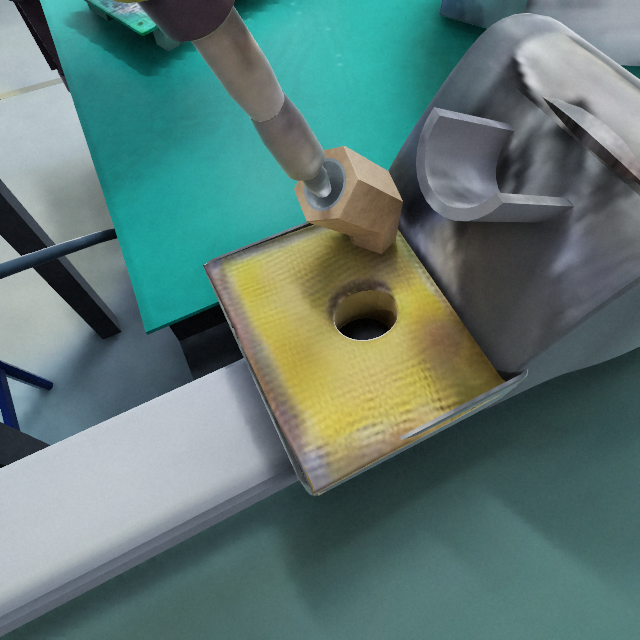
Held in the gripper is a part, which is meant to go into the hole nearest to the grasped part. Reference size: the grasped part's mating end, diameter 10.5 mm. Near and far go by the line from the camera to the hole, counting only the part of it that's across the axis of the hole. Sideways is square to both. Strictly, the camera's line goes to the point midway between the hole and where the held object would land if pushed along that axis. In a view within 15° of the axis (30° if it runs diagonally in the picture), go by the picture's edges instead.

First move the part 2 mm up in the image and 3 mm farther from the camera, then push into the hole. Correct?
Not yet. Tilt the part's back end 18° down in the image and 10° farther from the camera, pivoting on its leading end. Then make that move, and push it straight in.

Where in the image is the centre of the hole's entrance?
(324, 184)

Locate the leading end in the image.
(325, 193)

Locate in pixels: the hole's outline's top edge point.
(333, 161)

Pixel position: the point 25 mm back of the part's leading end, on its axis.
(289, 139)

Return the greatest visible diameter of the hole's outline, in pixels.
48

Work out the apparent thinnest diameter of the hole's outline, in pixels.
35

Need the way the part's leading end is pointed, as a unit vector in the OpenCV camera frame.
[0.33, 0.23, 0.91]

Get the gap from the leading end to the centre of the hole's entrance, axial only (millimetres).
1

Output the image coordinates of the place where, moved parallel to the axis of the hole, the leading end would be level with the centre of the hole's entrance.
(328, 194)

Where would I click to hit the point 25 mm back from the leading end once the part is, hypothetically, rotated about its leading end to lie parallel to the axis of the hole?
(259, 166)
